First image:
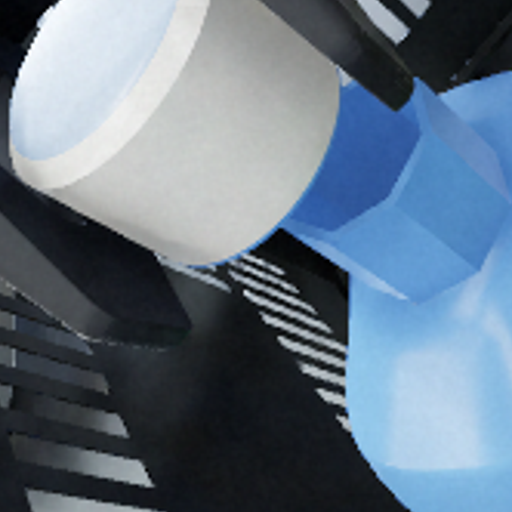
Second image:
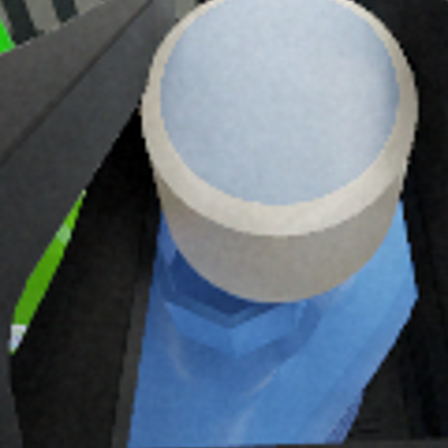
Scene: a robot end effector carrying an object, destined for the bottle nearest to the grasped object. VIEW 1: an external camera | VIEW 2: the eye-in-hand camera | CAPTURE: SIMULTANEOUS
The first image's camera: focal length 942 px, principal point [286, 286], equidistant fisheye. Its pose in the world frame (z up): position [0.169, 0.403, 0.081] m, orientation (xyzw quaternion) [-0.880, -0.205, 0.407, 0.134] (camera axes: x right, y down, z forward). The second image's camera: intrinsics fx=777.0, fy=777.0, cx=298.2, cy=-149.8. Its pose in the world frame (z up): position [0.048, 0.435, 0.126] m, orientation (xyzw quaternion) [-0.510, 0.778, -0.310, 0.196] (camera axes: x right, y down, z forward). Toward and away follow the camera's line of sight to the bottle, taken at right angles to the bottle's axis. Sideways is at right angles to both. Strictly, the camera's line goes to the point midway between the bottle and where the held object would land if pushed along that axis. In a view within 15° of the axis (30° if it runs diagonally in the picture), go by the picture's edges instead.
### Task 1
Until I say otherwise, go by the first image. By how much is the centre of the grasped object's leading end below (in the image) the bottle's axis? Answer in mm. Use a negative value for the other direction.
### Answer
+6.8
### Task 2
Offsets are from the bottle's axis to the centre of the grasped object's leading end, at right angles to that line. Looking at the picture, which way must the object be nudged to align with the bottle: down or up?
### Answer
Up
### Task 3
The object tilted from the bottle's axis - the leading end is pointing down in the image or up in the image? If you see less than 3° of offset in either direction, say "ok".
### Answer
ok
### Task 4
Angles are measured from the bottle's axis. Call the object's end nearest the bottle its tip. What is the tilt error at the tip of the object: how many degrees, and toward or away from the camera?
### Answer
4° away from the camera
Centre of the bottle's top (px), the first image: [348, 152]
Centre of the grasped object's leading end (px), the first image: [237, 143]
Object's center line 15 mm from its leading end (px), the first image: [137, 76]
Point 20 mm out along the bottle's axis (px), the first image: [232, 62]
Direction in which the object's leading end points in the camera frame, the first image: [0.64, 0.36, 0.68]
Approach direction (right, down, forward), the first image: [0.66, 0.40, 0.63]
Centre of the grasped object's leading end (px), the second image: [280, 174]
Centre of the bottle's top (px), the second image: [232, 227]
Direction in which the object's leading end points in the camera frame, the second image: [-0.01, 0.73, 0.68]
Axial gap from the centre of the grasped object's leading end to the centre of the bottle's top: 13.9 mm
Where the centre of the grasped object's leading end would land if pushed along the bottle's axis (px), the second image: [280, 212]
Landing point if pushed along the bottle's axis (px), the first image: [318, 200]
